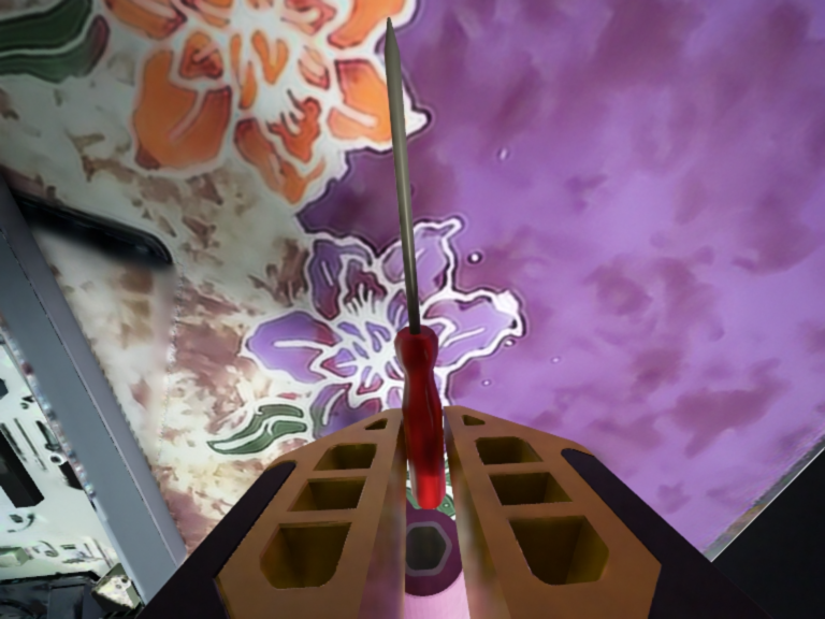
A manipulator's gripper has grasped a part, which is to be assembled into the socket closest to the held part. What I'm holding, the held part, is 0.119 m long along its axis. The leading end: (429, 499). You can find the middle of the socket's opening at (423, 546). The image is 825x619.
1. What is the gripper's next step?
Swing the part's back end 3° to the far side, pivoting on its leading end. Move the part 0.0036 m left and 0.0014 m to the near side. Then guide it straight in.
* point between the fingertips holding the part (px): (423, 420)
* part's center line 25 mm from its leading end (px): (424, 436)
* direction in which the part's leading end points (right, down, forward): [0.08, 0.93, 0.36]
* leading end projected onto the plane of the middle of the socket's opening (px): (433, 541)
